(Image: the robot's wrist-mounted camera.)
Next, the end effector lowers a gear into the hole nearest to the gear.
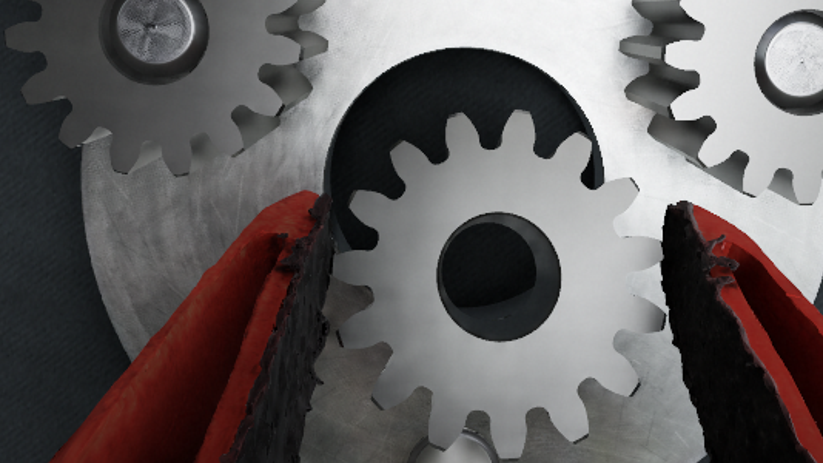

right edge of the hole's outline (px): (602, 160)
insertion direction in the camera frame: [-0.03, -0.08, 1.00]
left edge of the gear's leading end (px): (356, 297)
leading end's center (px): (488, 270)
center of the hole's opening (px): (464, 188)

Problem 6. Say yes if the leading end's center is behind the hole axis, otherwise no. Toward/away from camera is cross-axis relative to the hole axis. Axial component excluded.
yes

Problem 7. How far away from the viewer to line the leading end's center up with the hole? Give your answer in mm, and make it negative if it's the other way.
-9
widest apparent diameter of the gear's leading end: 277 px
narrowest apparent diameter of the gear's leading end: 265 px

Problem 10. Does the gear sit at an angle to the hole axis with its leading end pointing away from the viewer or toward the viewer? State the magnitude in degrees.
away, 18 degrees
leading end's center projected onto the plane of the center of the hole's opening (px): (481, 237)

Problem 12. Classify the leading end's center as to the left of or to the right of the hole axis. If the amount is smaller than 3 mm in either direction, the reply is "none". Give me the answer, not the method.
none
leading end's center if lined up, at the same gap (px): (469, 214)
